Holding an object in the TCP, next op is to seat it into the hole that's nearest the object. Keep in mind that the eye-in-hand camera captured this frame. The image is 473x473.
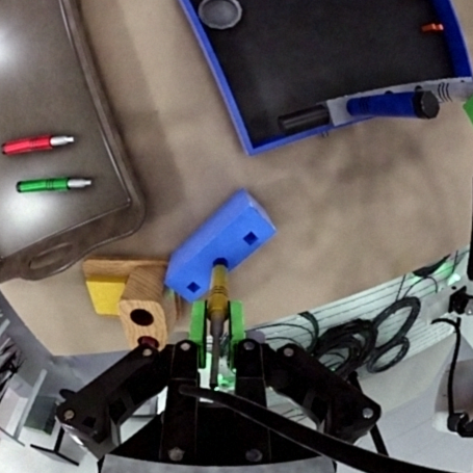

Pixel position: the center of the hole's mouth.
[220, 264]
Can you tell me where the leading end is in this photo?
[220, 268]
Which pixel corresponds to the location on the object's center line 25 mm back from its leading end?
[219, 280]
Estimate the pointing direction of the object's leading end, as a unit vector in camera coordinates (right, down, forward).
[0.02, -0.29, 0.96]
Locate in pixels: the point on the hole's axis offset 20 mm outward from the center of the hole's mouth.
[221, 277]
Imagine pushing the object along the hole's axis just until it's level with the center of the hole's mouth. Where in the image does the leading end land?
[220, 264]
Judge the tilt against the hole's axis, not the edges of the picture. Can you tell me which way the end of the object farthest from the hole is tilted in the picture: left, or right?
Left
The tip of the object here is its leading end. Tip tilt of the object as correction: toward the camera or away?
As correction, the tip should be tilted 9.8° toward the camera.
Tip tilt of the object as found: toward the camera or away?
As found, the tip is tilted 9.8° away from the camera.
